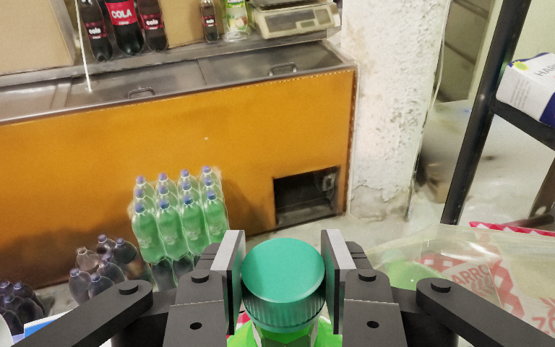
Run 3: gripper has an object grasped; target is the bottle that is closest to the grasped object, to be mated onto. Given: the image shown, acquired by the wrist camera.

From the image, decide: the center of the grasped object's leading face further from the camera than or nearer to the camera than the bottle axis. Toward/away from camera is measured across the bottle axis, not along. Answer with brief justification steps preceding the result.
Leading end at (284, 295), bottle at (284, 315)
Gap along the axis ≈ 10.6 mm
Pushed straight on, it lands at (285, 312)
Its miss has a component of 3.4 px further from the camera
Scale that way ≈ 2.23 px/mm
Offset = 3.4 / 2.23 = 1.5 mm
Final answer: further
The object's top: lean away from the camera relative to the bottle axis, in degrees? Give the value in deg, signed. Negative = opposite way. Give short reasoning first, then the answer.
Leading end at (284, 295)
10 mm back along its center line: (283, 277)
If it were straight, that would be at (283, 278)
The difference has a component of 0.1 px further from the camera
At about 2.21 px/mm, that's 0.1 / 2.21 = 0.0 mm
Its top leans asin(0.0 / 10) = 0° that way
Final answer: 0
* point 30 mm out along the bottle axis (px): (281, 263)
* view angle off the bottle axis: 34°
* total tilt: 0°
